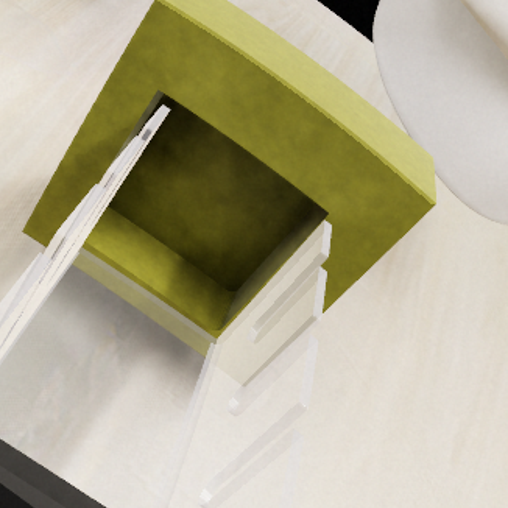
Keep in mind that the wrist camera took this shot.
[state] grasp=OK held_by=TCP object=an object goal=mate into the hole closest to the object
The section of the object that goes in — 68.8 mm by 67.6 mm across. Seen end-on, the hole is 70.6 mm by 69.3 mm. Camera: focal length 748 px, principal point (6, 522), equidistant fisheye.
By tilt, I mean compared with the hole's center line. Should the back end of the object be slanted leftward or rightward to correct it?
It should be slanted leftward.
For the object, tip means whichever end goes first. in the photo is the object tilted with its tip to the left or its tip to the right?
left
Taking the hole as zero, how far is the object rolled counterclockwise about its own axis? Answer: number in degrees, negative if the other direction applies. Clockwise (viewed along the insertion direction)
0
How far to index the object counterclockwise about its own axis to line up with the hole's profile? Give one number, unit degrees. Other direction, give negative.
0
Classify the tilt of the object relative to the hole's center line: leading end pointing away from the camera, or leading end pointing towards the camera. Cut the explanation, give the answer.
Away
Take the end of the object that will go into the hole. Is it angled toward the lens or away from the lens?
Away from the lens
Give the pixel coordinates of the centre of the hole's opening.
(191, 219)
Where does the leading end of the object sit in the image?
(195, 233)
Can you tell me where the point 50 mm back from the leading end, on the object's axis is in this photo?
(162, 302)
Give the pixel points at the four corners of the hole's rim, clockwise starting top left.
(158, 89), (329, 213), (216, 334), (69, 231)
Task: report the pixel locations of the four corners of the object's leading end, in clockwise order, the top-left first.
(163, 103), (331, 224), (218, 348), (71, 247)
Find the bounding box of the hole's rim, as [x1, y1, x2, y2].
[69, 89, 329, 334]
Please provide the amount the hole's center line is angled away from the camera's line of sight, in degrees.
30 degrees
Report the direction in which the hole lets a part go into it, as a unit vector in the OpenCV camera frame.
[0.43, -0.72, 0.54]
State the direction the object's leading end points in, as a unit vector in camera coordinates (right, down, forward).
[0.39, -0.71, 0.59]
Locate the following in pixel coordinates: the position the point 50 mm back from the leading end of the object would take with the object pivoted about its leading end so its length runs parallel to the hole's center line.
(153, 307)
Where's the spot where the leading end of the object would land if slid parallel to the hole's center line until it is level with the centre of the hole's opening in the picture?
(199, 226)
